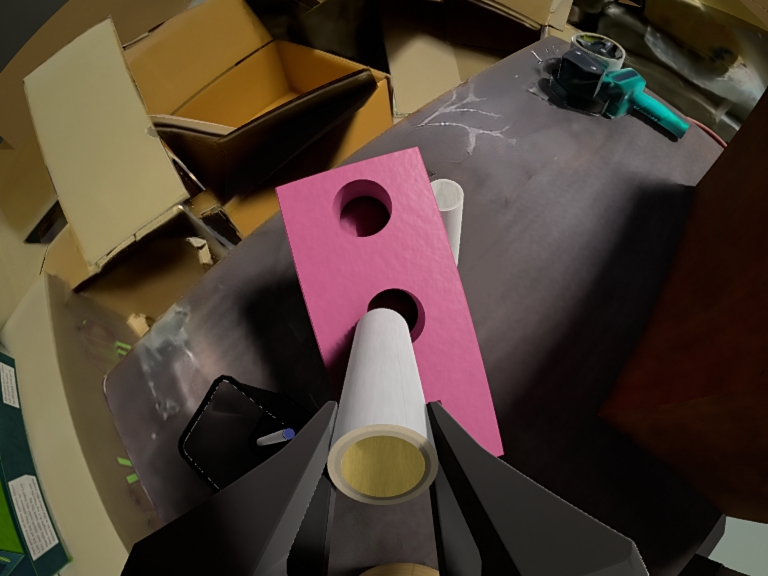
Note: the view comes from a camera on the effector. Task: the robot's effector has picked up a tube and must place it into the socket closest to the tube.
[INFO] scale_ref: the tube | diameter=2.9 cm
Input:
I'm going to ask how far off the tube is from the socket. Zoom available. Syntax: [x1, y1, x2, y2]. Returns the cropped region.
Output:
[260, 200, 480, 420]
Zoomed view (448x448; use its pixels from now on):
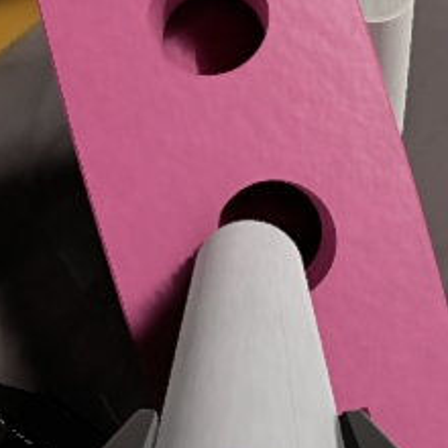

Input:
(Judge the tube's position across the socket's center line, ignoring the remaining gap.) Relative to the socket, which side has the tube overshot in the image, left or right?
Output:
Left

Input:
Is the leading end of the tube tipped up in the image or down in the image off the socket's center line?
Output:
up

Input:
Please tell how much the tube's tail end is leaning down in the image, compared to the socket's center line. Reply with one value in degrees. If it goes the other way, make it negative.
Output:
+12

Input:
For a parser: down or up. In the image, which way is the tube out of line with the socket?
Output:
down
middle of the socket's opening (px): (275, 241)
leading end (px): (248, 272)
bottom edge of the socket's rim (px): (274, 303)
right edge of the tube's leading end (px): (302, 272)
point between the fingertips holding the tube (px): (249, 441)
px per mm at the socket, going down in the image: 3.6
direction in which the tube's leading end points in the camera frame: [-0.01, -0.20, 0.98]
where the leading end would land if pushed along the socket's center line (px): (248, 270)
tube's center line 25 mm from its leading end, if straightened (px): (249, 286)
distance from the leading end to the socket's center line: 10.8 mm
